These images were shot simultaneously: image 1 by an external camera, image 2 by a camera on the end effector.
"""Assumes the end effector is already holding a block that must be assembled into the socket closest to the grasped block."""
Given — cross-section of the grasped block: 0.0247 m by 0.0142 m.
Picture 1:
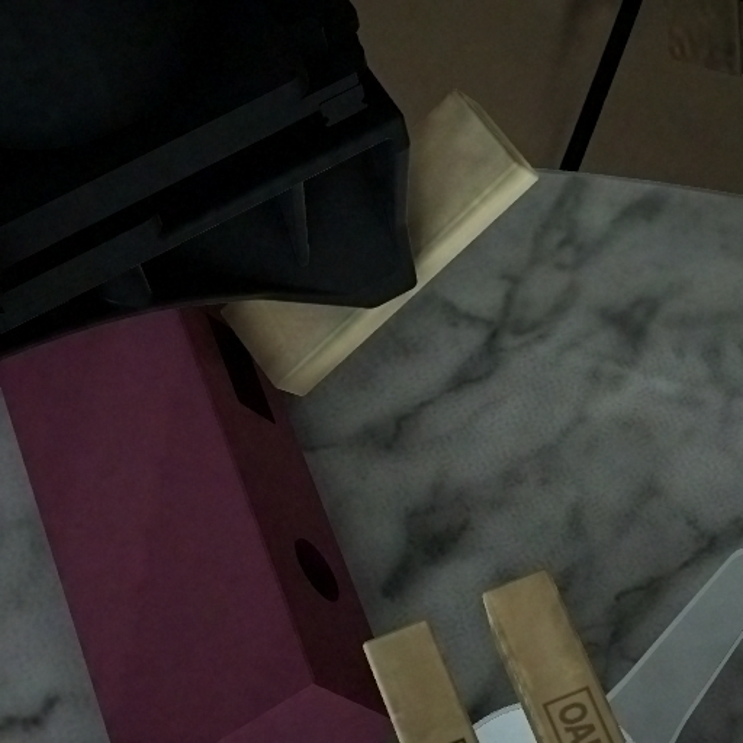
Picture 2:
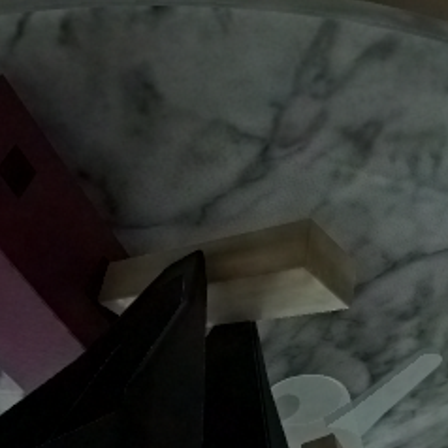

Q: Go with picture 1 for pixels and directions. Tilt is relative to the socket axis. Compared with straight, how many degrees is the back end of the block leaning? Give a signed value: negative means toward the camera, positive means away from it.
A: +3°
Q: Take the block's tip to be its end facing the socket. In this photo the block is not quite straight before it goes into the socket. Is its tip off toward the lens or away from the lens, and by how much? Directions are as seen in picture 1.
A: Toward the lens, 3°
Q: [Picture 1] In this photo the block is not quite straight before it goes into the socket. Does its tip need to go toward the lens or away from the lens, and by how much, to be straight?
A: Away from the lens, 3°
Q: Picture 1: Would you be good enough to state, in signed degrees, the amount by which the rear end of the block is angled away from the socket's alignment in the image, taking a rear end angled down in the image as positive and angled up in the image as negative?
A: -9°
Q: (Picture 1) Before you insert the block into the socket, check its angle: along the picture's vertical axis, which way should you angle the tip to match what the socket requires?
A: Up
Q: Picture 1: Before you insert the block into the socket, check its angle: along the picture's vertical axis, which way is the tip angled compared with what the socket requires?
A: Down
